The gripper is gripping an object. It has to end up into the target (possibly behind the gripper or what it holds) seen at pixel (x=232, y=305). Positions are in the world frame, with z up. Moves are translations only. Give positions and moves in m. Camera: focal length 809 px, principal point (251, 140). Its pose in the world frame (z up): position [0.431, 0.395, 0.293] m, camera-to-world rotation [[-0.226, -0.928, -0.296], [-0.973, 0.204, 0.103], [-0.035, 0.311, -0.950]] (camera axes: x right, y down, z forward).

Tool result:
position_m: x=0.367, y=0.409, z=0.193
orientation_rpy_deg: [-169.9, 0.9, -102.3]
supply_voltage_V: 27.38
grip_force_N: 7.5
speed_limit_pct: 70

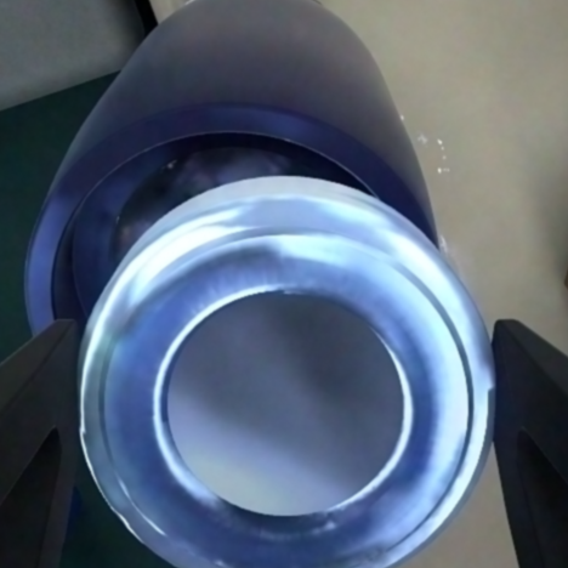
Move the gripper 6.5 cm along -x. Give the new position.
x=0.302, y=0.409, z=0.193
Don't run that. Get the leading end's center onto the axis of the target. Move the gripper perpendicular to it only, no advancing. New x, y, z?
x=0.372, y=0.417, z=0.193
